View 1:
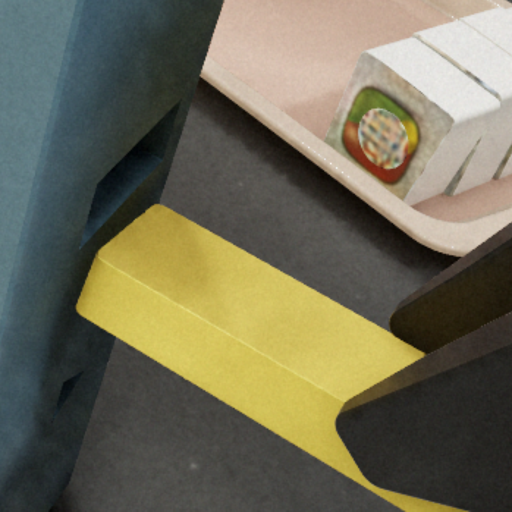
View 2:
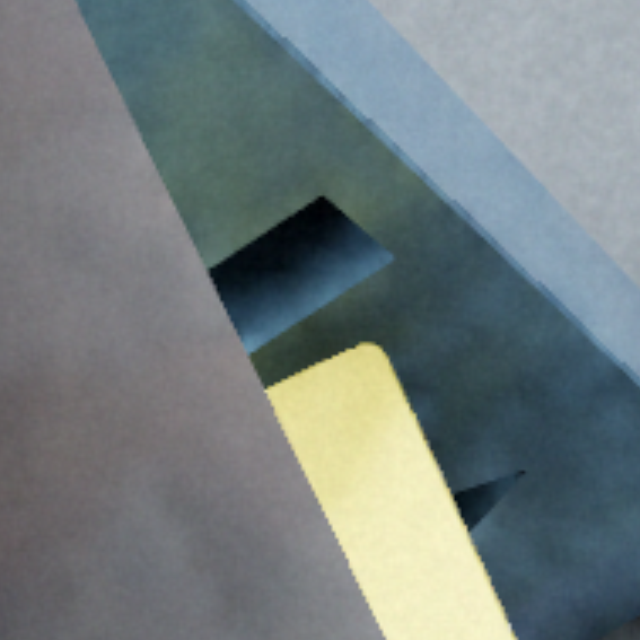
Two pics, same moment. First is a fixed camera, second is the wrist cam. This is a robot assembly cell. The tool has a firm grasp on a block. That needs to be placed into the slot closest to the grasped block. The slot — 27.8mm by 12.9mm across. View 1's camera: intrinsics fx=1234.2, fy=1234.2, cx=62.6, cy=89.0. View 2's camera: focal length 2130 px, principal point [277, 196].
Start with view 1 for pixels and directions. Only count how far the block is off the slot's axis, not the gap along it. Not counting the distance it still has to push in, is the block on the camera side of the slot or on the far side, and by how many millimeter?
On the far side, 4.8 mm.
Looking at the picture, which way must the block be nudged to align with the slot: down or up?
Up
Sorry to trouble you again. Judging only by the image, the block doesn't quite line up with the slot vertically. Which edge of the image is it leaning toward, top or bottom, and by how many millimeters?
Bottom, 12.0 mm
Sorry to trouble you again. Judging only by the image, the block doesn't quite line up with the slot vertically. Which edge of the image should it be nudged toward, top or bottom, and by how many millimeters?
Top, 12.0 mm
